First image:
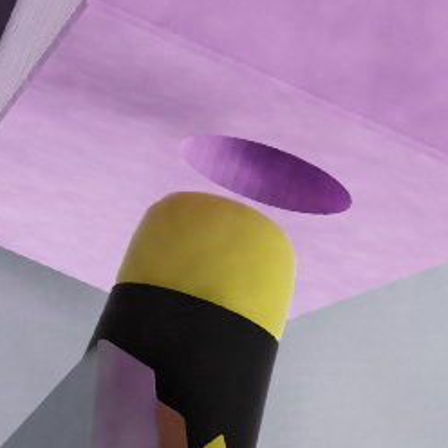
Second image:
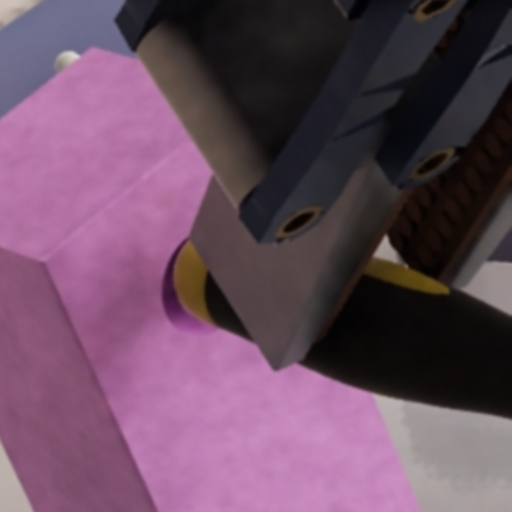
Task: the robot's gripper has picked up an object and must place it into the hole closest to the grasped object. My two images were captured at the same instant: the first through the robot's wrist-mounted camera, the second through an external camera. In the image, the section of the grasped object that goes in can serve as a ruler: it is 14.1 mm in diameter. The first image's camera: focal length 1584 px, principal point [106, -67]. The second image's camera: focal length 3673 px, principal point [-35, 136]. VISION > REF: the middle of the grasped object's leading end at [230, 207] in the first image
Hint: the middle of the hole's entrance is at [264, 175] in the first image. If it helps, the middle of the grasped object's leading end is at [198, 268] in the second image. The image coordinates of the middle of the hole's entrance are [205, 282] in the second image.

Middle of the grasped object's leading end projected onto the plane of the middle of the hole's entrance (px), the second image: [170, 258]
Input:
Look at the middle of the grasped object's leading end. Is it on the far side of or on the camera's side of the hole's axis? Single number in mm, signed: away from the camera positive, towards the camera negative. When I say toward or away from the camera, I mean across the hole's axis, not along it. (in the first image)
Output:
-7.3
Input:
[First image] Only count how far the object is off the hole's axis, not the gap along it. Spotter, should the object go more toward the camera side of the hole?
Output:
No
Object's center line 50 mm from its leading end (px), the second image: [457, 352]
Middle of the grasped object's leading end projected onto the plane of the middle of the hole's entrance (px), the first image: [252, 141]
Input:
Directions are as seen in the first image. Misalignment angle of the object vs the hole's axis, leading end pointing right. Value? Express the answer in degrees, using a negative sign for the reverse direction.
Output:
-0.6
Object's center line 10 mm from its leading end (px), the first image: [191, 326]
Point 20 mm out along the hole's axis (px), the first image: [189, 401]
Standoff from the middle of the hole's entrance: 5.9 mm
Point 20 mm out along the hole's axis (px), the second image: [301, 315]
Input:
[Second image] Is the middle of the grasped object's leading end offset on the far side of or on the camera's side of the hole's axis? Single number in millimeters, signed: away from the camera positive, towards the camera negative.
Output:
-7.4
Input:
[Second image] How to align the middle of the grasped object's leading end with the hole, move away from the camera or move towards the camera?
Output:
Away
